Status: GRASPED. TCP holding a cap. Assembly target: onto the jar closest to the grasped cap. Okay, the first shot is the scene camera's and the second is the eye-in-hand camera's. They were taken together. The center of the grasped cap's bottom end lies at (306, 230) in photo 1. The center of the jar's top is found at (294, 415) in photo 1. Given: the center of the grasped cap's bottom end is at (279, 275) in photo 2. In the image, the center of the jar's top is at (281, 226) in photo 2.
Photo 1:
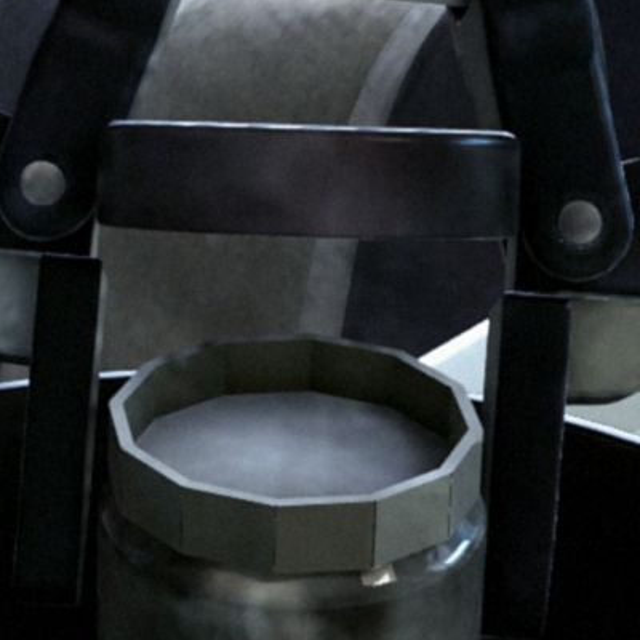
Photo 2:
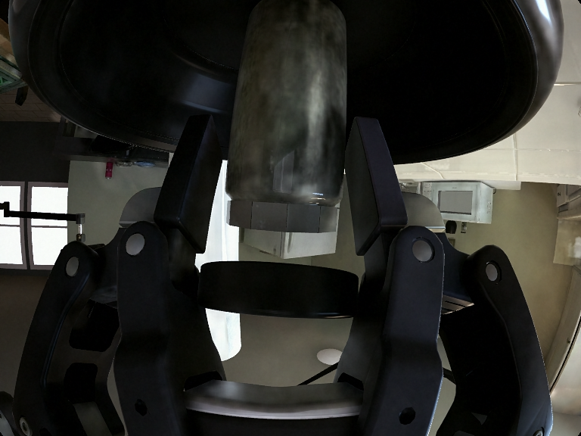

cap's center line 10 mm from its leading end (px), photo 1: (309, 136)
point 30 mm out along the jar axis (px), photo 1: (303, 151)
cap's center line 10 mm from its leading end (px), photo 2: (277, 310)
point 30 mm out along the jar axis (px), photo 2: (276, 306)
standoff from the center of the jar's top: 12.9 mm
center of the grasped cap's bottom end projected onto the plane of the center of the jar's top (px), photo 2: (282, 231)
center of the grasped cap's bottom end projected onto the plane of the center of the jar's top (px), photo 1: (302, 339)
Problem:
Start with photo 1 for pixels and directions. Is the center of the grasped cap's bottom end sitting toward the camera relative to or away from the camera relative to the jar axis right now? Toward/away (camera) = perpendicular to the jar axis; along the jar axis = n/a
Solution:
away
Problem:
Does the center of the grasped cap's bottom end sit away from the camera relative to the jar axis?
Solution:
yes
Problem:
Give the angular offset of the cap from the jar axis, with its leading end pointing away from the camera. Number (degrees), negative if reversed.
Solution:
-23
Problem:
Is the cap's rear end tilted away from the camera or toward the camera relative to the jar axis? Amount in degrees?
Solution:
away, 23°
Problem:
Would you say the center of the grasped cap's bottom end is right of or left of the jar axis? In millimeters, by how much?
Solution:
right, 0.6 mm
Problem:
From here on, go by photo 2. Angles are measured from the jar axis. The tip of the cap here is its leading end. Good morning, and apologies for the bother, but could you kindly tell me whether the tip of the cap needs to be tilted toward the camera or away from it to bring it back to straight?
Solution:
Toward
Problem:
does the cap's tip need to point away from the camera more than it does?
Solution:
no
